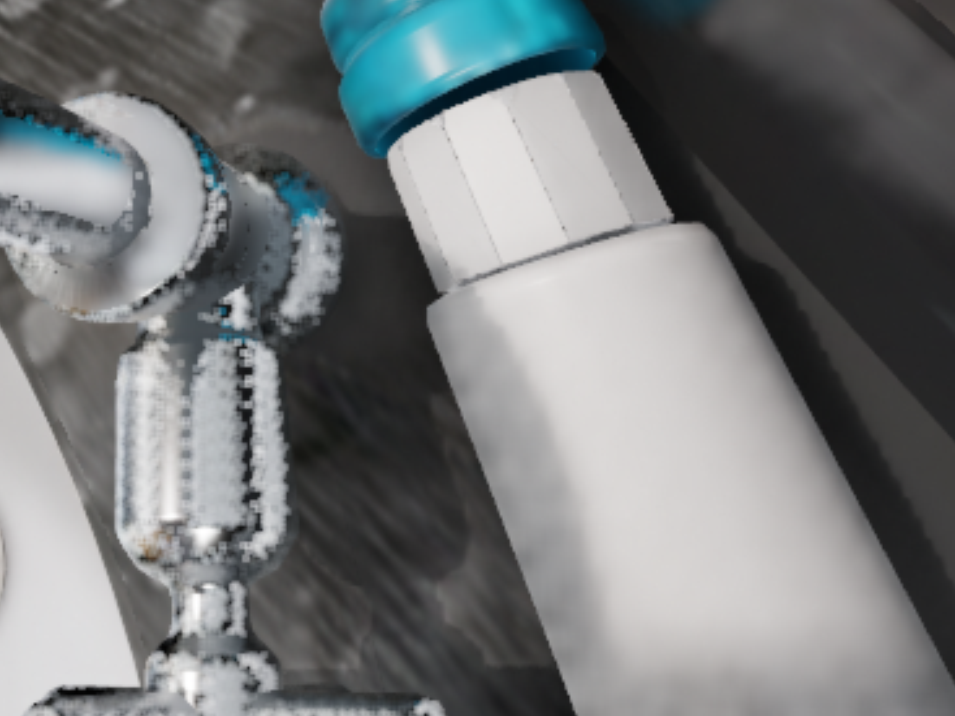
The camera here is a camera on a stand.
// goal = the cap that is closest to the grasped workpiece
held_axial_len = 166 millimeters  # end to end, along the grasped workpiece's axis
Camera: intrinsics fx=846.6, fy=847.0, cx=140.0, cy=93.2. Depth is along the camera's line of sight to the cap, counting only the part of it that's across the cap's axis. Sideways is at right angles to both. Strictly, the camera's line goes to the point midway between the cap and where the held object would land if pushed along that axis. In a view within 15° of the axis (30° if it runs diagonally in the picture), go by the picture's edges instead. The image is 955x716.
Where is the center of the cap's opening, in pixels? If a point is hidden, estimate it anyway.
x=482, y=106

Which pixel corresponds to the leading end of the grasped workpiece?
x=490, y=120

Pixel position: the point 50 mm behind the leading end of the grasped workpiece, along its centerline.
x=643, y=459

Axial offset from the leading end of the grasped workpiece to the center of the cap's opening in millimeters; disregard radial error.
2 mm

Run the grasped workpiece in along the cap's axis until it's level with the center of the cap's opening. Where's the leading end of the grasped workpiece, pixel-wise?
x=483, y=106

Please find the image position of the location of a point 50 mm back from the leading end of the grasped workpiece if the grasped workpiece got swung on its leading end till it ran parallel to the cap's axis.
x=665, y=452

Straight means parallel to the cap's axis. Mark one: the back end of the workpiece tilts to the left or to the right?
left

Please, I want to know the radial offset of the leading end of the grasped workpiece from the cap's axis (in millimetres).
0 mm
